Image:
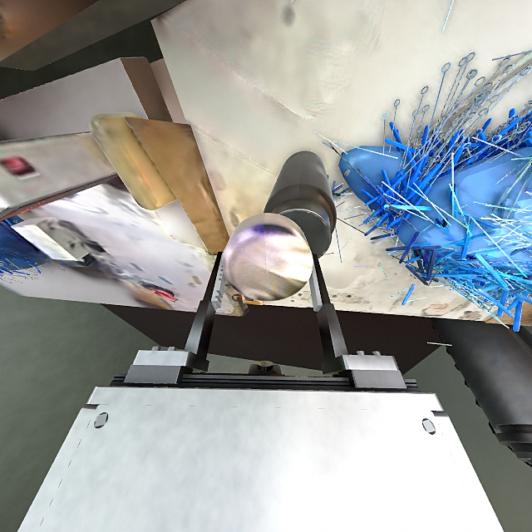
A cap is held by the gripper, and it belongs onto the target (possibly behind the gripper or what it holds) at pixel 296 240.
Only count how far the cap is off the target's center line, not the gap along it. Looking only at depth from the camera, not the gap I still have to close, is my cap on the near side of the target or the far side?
It's on the far side.

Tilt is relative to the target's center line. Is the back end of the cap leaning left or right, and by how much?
Right, 8°

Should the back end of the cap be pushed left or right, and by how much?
Left, 8°

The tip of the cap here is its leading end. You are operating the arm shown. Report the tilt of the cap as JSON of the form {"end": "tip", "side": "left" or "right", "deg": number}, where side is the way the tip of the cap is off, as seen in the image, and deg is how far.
{"end": "tip", "side": "left", "deg": 8}

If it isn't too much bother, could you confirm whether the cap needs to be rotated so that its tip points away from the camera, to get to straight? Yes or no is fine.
No

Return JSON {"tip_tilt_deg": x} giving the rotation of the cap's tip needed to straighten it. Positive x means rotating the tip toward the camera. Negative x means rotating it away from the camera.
{"tip_tilt_deg": 10}

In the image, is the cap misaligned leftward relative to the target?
Yes

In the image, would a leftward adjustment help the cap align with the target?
No
